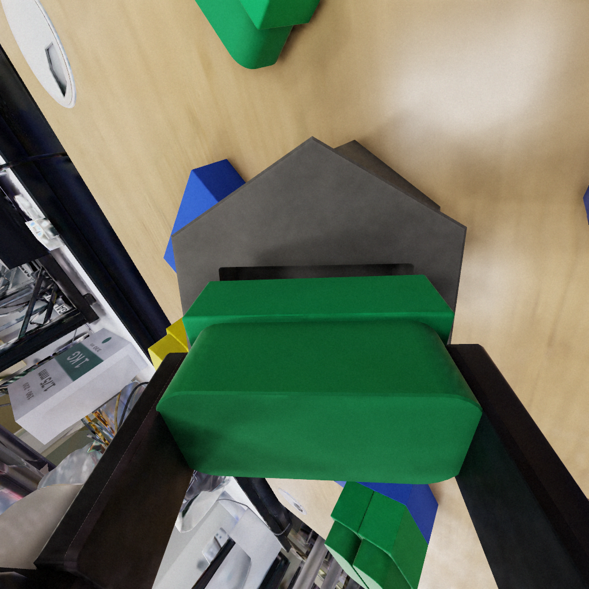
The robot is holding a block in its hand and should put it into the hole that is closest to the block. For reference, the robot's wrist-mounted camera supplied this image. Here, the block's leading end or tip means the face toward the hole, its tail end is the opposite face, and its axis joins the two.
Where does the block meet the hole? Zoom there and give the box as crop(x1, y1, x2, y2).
crop(110, 170, 460, 520)
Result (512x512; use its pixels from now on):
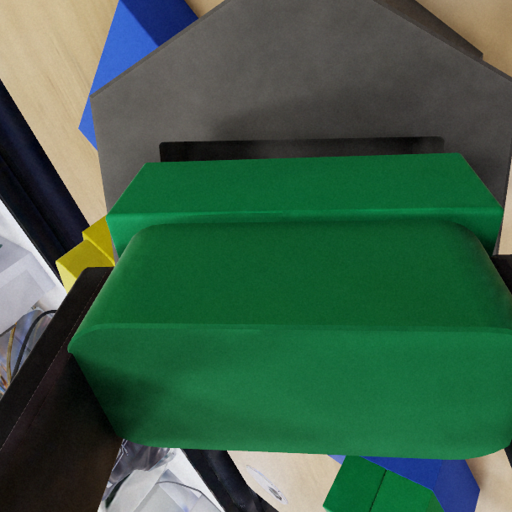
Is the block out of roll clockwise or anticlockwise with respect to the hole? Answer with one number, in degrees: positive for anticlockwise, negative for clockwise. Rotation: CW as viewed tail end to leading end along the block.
1
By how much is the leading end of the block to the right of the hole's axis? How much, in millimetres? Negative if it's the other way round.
0.0
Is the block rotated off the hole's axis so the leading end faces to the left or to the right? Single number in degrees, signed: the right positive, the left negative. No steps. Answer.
1
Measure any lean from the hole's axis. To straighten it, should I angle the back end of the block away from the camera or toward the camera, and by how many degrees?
Toward the camera, 14 degrees
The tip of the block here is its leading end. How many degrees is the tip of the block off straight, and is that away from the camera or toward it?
14°, toward the camera
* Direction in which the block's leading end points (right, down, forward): [0.07, -0.50, 0.86]
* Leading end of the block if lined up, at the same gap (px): (299, 223)
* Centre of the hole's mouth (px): (298, 208)
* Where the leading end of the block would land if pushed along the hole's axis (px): (298, 206)
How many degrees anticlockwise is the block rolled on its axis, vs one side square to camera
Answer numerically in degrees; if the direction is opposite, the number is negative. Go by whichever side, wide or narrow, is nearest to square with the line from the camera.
3
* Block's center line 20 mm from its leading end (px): (298, 289)
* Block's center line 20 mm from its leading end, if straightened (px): (300, 265)
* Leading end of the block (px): (299, 221)
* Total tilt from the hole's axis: 14 deg
